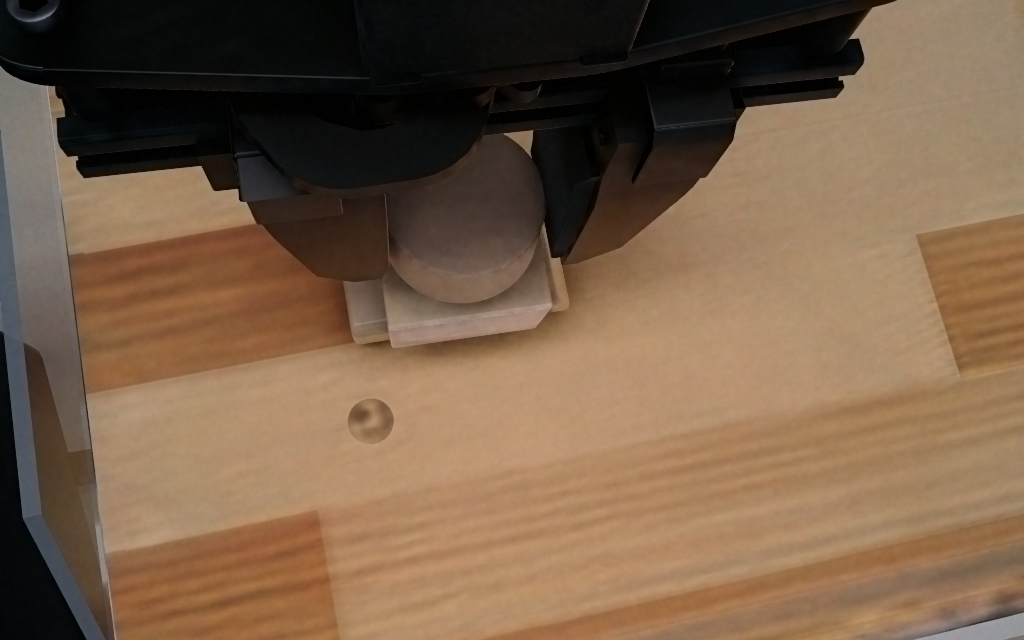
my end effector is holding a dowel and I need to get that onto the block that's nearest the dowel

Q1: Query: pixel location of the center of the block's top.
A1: (459, 239)
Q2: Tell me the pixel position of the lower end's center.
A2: (459, 230)
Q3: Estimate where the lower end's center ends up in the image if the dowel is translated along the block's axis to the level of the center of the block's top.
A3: (459, 235)
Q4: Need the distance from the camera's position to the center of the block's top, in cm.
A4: 17.7 cm
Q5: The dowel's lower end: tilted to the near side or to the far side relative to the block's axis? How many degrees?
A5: near side, 3.3°
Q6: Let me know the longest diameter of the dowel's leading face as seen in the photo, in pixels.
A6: 155 px
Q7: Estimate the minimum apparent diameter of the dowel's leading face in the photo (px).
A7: 144 px
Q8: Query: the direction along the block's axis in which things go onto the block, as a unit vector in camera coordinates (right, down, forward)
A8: [-0.07, 0.23, 0.97]
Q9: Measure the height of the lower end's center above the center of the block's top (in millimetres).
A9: 2.9 mm
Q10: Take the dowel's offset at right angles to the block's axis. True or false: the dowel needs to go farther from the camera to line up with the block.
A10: False
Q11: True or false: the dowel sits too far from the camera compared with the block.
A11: True
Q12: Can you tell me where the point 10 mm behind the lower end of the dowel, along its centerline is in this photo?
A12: (462, 208)
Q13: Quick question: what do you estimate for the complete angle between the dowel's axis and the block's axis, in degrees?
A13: 3.4°
